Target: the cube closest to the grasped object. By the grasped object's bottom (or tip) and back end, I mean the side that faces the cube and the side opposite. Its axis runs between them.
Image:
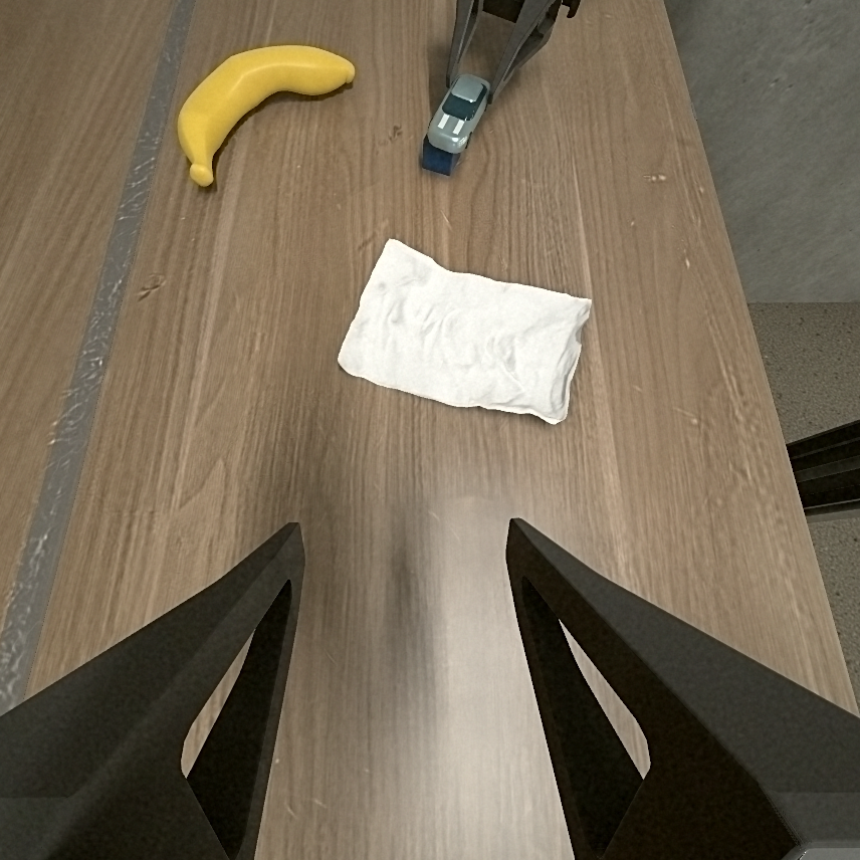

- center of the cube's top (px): [444, 132]
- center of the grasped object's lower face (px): [458, 121]
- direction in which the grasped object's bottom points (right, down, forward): [-0.06, 0.28, 0.96]
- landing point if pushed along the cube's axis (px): [457, 126]
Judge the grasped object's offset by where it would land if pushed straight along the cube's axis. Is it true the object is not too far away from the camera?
No
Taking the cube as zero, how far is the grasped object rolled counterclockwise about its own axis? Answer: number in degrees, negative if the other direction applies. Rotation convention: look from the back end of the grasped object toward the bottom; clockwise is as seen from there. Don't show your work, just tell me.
0
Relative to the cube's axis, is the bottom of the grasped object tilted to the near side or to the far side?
far side
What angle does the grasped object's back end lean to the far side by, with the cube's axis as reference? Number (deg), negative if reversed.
-2
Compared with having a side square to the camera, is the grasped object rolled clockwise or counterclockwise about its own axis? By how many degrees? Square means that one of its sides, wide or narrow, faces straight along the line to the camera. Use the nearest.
12 degrees clockwise
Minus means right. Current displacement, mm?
-10.2 mm
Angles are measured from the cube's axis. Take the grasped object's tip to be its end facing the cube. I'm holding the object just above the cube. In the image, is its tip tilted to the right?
No
